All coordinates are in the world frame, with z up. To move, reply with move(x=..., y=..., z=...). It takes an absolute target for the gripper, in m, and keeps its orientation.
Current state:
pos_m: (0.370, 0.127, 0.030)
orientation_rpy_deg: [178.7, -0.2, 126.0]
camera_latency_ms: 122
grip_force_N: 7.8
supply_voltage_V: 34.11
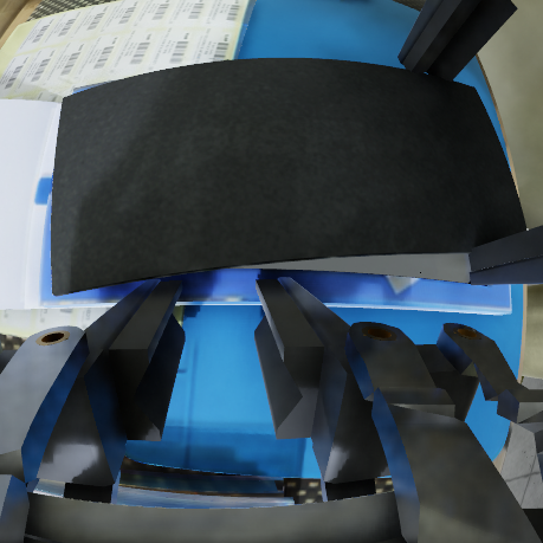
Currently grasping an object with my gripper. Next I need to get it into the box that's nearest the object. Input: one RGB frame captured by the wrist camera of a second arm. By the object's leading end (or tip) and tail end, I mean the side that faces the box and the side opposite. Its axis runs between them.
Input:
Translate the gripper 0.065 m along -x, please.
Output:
move(x=0.305, y=0.127, z=0.030)
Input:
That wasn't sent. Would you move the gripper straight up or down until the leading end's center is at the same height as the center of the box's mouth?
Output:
move(x=0.370, y=0.127, z=0.008)
